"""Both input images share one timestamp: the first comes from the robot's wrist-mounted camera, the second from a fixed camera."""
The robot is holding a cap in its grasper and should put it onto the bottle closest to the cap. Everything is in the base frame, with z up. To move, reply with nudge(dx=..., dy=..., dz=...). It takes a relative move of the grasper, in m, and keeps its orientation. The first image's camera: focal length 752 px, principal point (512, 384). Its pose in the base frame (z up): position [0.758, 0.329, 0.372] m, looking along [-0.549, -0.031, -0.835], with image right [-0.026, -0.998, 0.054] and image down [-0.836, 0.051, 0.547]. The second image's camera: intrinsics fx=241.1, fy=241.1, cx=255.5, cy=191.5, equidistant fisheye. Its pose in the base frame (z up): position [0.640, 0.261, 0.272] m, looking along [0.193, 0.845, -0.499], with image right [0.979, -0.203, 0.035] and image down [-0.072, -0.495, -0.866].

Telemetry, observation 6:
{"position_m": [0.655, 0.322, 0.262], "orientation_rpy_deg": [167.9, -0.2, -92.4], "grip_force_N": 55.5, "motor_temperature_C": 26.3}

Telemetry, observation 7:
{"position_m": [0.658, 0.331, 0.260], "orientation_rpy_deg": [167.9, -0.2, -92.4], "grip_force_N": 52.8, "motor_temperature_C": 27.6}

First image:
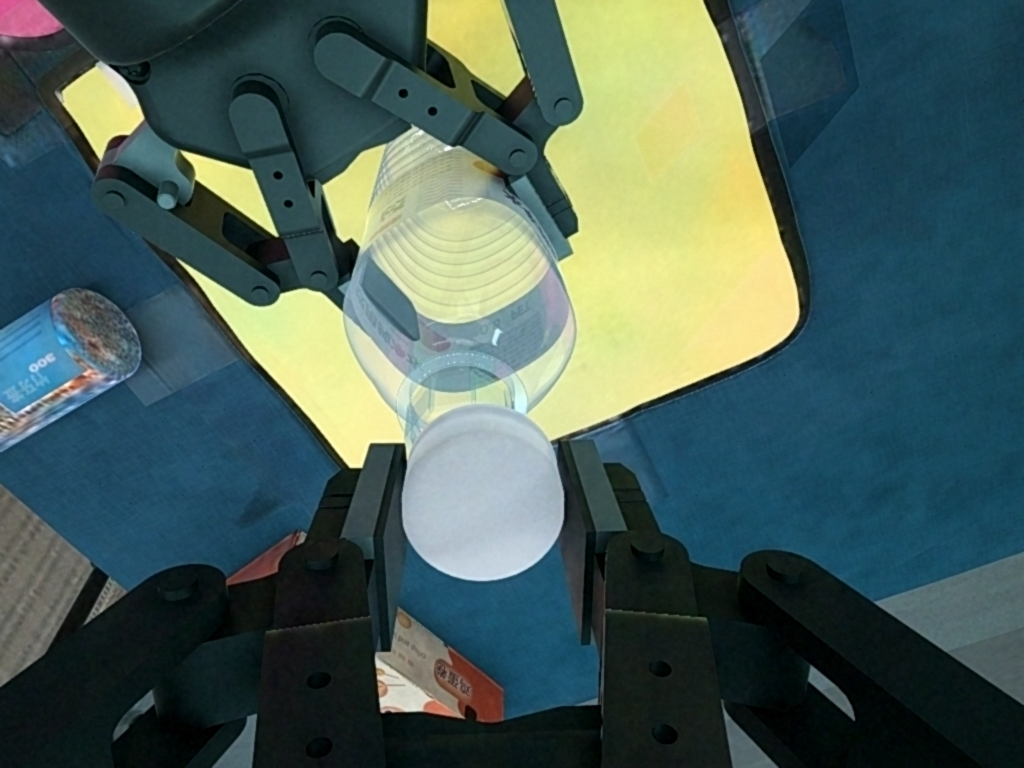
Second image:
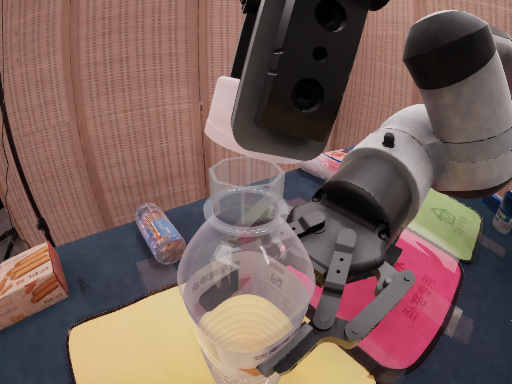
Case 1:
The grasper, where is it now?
[0.658, 0.331, 0.260]
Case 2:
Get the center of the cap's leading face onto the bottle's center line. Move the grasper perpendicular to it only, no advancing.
nudge(dx=-0.002, dy=0.004, dz=0.000)
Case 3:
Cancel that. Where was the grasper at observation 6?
[0.655, 0.322, 0.262]
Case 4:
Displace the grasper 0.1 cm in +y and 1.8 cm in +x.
nudge(dx=0.018, dy=0.001, dz=0.000)
